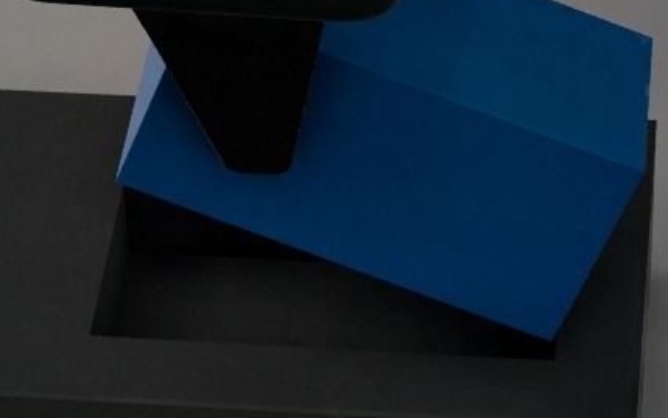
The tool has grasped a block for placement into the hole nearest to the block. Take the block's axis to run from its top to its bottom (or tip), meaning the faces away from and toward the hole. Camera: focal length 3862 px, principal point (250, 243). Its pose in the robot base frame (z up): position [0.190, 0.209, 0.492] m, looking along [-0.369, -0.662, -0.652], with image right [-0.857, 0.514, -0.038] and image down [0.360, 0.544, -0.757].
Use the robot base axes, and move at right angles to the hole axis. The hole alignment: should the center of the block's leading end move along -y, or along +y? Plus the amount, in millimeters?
-y, 3.7 mm
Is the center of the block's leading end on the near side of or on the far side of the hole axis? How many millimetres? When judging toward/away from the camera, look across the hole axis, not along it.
near side, 2.7 mm
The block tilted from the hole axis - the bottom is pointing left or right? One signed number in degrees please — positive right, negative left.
-22.2
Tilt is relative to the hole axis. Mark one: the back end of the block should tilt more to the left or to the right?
left
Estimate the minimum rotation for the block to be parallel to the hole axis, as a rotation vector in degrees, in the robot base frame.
[11, 20, 0]
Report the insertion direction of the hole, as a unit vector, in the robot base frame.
[0.00, 0.00, -1.00]
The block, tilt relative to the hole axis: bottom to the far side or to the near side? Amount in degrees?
near side, 1.1°
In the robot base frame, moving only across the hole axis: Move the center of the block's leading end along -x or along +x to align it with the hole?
+x
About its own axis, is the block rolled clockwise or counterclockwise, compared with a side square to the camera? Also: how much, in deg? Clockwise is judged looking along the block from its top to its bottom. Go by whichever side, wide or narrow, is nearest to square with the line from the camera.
counterclockwise, 10.0°
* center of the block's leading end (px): (346, 194)
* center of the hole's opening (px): (332, 269)
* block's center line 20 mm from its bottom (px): (387, 109)
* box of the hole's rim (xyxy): [89, 184, 568, 360]
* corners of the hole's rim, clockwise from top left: (123, 184), (568, 206), (554, 360), (89, 335)
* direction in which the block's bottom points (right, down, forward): [-0.34, 0.72, 0.60]
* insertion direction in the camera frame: [0.04, 0.76, 0.65]
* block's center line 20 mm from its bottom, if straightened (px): (343, 104)
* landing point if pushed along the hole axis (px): (348, 279)
